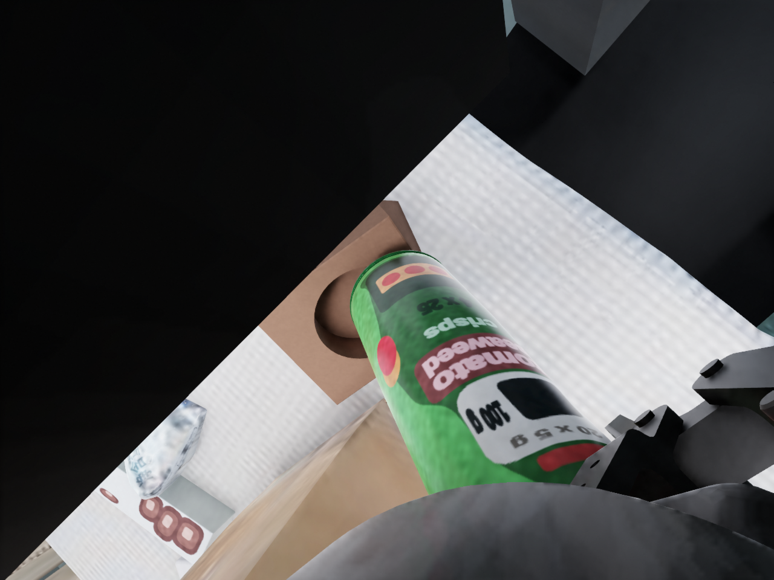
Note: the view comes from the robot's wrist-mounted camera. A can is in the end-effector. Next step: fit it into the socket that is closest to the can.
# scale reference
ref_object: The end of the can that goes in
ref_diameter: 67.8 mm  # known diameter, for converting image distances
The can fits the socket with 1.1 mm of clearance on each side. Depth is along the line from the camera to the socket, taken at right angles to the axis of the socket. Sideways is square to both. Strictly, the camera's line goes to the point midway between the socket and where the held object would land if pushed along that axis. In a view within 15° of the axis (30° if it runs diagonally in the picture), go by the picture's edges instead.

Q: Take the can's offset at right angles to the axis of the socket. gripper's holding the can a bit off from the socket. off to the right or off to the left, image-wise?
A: to the right

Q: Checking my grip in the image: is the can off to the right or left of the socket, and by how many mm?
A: Right, 24.9 mm

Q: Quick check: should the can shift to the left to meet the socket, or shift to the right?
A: It should shift to the left.

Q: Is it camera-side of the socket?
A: Yes.

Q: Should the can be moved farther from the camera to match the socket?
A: Yes

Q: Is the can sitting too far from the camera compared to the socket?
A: No
